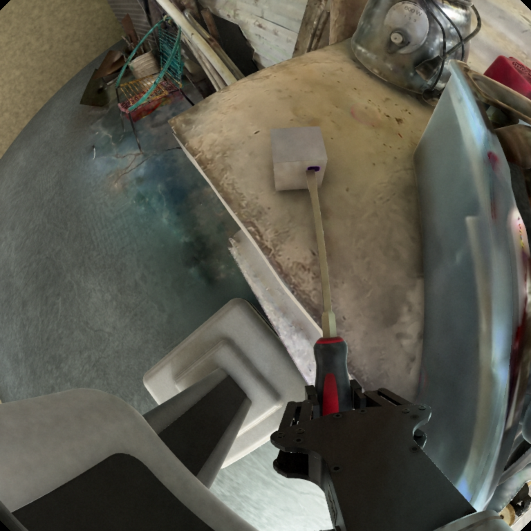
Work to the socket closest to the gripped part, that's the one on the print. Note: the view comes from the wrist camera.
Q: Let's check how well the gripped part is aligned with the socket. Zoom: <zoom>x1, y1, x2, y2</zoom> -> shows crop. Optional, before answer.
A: <zoom>290, 120, 390, 220</zoom>
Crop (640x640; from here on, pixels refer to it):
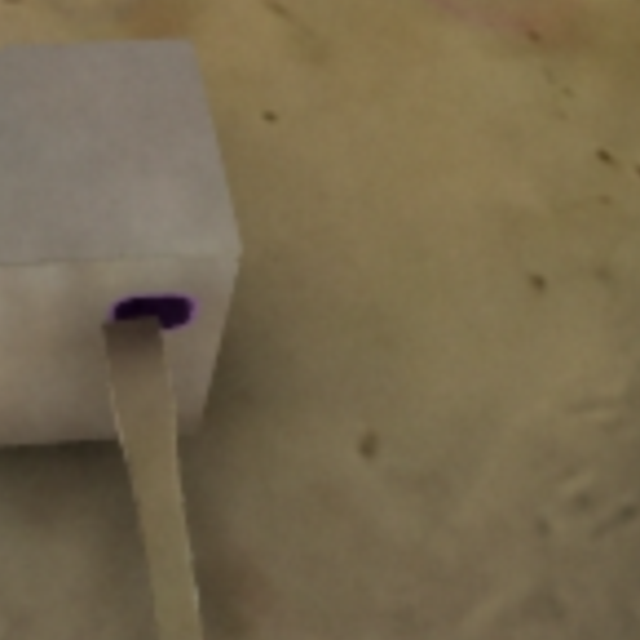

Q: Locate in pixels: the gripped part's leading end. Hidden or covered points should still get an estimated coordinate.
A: (129, 321)

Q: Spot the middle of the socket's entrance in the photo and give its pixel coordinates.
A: (153, 313)

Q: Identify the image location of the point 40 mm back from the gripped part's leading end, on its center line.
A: (171, 587)

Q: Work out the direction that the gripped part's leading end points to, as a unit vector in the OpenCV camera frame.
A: [-0.07, -0.98, 0.20]

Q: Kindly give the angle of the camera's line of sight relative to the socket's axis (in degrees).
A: 57°

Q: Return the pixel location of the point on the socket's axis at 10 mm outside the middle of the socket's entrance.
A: (164, 375)

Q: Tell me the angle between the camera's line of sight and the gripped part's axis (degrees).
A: 58°

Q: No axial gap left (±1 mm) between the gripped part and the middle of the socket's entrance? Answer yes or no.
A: yes

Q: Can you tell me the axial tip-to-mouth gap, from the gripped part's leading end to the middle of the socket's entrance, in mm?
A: 1 mm

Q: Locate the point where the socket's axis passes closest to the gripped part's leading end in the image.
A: (153, 316)

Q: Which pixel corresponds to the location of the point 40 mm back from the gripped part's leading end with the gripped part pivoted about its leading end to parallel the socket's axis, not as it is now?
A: (172, 586)

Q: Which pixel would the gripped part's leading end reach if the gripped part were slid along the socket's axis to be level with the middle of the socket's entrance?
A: (129, 317)

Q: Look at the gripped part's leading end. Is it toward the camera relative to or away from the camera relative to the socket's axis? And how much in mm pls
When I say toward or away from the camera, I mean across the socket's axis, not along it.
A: 0 mm

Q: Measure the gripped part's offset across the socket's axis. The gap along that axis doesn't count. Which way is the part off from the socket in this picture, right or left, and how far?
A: Left, 3 mm
